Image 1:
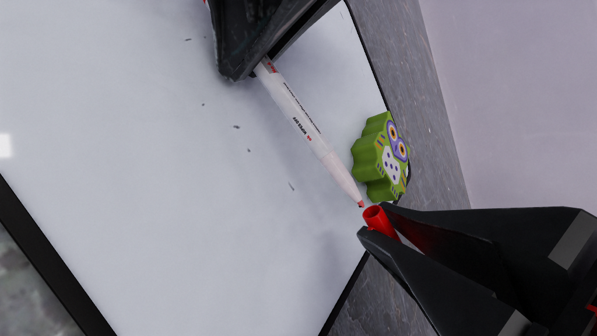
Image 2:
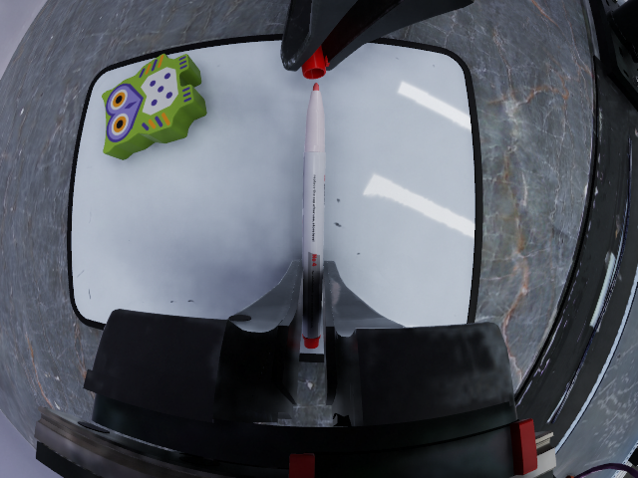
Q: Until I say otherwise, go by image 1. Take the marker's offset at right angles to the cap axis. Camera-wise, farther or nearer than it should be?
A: Farther

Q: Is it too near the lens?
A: No

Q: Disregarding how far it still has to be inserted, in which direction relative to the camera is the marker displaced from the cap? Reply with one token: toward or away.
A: away

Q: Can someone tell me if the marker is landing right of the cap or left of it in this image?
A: It's landing left of it.

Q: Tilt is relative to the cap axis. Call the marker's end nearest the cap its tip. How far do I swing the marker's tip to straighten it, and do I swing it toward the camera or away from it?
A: 15.5°, away from the camera

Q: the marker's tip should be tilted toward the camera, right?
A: no

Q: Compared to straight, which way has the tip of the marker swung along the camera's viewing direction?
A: Toward the camera

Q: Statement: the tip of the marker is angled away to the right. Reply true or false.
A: true
